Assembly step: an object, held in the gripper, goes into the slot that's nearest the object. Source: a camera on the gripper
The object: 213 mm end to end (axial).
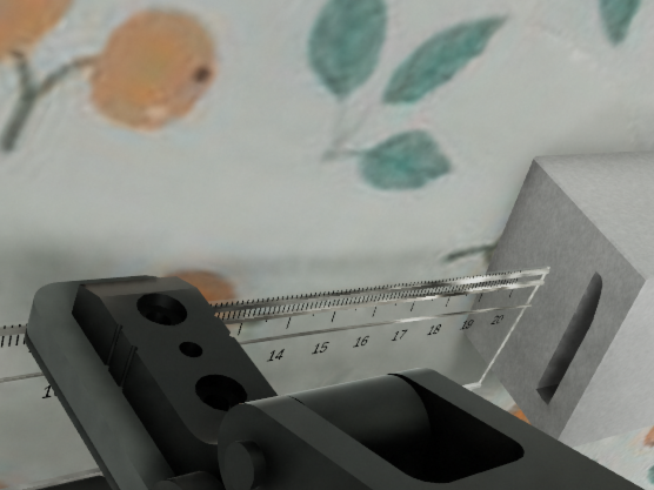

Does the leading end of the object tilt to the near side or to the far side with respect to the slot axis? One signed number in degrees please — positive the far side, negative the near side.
12
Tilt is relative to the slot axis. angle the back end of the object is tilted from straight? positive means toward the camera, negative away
+12°
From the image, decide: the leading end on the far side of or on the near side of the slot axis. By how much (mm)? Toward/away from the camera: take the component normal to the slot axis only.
5.1 mm to the near side
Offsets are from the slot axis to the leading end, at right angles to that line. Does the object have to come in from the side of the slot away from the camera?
No
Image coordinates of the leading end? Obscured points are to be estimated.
(513, 329)
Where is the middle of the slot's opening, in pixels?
(570, 341)
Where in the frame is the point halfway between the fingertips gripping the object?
(81, 433)
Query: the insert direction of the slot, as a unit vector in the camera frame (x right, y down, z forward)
[0.81, -0.14, 0.57]
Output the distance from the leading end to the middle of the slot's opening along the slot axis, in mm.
20.7
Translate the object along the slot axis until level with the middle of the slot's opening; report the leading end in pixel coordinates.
(579, 317)
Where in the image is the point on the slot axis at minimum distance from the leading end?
(505, 354)
